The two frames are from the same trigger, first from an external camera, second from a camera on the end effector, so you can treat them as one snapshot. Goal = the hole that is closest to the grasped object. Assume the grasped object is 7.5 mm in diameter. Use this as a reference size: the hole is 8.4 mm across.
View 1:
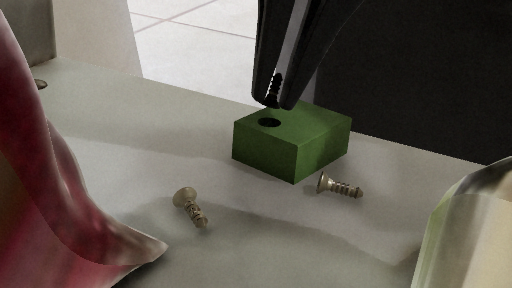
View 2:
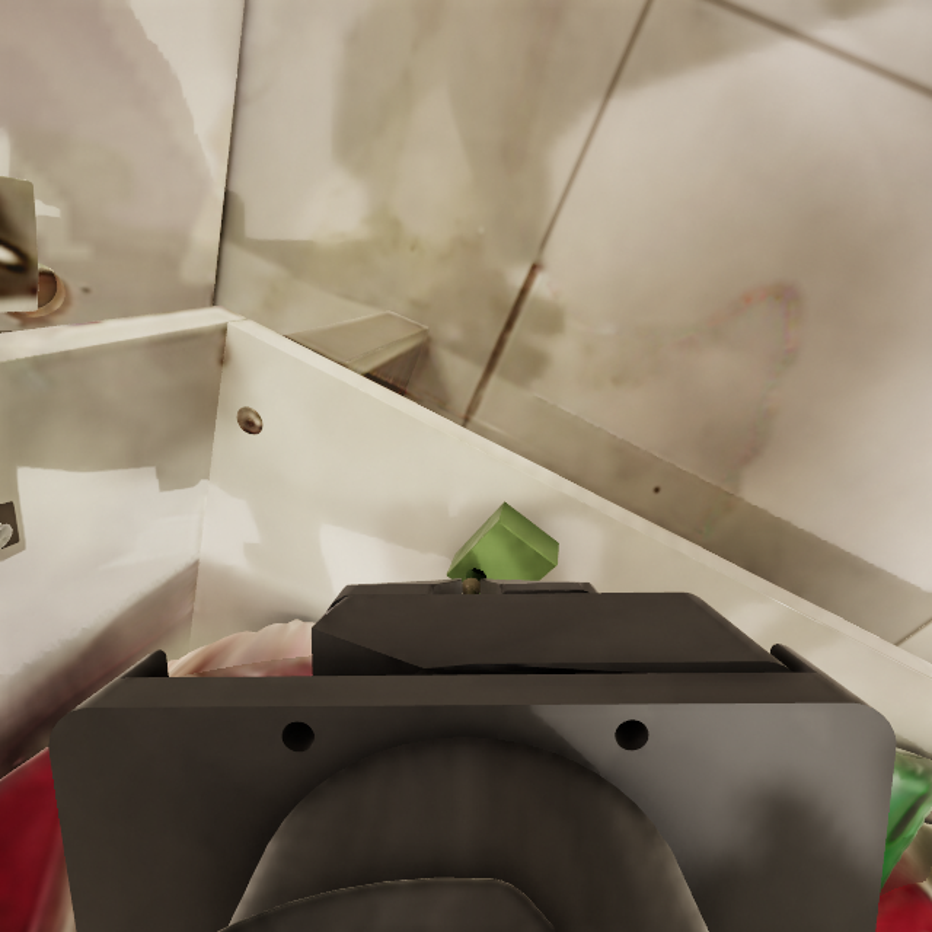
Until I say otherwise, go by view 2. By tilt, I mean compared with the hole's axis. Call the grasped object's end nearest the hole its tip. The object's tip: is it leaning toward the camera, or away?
away

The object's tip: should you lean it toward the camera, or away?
toward

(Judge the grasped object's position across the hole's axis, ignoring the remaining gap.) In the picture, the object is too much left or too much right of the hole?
Too much left

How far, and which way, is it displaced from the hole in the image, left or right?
0.6 mm left

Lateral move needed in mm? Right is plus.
0.6 mm

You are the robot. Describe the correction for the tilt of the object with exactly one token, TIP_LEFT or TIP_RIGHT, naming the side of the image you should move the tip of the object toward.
TIP_RIGHT
